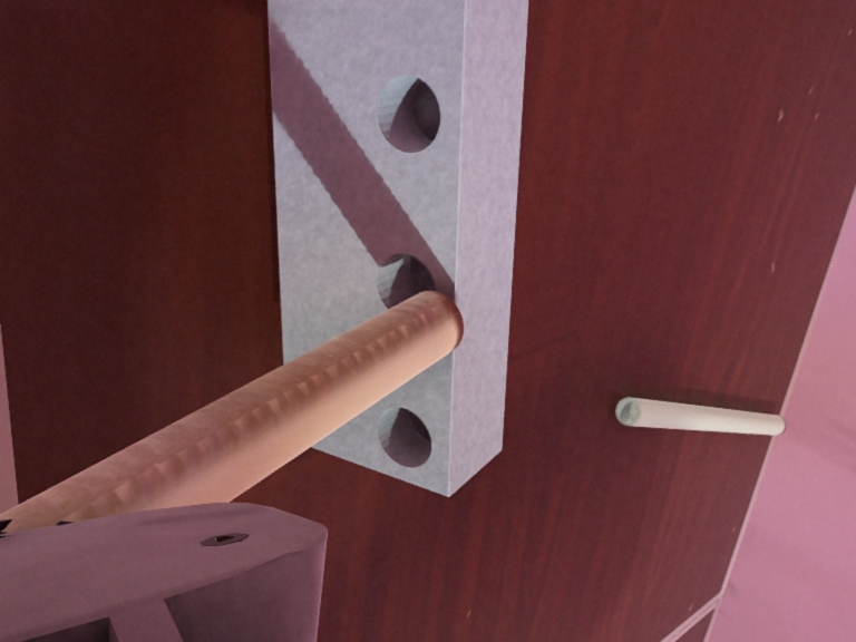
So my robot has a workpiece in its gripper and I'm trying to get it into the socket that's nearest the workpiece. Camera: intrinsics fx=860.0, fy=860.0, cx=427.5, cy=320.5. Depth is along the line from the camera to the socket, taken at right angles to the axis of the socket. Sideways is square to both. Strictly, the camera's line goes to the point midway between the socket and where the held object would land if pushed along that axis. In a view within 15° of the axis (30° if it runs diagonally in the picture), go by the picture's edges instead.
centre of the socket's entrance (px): (405, 287)
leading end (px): (434, 322)
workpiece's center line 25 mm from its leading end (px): (374, 358)
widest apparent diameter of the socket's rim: 70 px
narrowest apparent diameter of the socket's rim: 55 px
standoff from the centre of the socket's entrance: 5 mm

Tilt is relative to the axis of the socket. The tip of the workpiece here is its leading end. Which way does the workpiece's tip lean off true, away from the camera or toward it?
Away

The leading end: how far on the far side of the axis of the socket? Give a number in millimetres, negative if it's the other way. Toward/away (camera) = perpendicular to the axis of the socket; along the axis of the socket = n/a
-6
